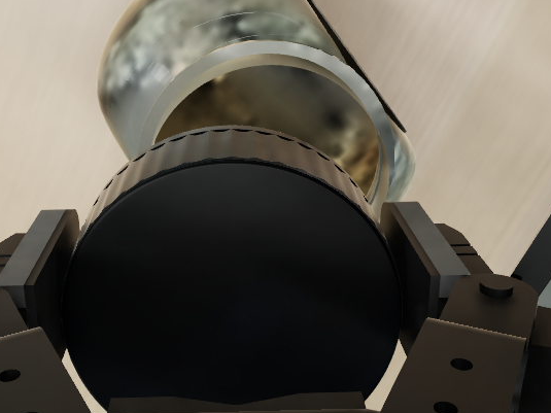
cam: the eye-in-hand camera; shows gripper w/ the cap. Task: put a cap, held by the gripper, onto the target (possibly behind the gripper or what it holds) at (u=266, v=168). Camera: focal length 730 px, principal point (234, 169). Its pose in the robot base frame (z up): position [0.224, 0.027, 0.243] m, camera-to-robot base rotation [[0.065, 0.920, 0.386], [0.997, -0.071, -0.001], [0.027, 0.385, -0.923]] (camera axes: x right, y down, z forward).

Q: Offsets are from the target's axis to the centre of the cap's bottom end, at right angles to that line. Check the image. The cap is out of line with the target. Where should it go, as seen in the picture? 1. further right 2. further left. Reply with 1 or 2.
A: 1
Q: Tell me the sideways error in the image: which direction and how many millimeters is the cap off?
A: Left, 10.3 mm
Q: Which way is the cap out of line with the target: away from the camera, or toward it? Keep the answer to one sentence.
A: It is out of line away from the camera.
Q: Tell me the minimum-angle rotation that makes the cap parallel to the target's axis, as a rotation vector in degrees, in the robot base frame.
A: [0, 4, 0]
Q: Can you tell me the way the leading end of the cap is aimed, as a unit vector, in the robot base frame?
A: [0.06, 0.00, -1.00]
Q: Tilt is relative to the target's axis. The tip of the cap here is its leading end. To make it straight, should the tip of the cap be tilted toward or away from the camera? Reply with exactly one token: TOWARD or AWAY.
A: TOWARD
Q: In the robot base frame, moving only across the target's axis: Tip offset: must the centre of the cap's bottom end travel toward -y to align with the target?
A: No
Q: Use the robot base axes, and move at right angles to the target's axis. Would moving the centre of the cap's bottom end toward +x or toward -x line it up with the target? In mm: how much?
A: 10.5 mm -x
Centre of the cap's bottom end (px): (231, 271)
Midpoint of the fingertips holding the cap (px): (230, 249)
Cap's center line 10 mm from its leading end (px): (232, 294)
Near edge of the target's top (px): (254, 40)
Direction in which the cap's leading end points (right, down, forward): [-0.02, -0.32, 0.95]
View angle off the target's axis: 23°
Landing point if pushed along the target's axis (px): (228, 209)
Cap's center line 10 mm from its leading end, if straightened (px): (232, 297)
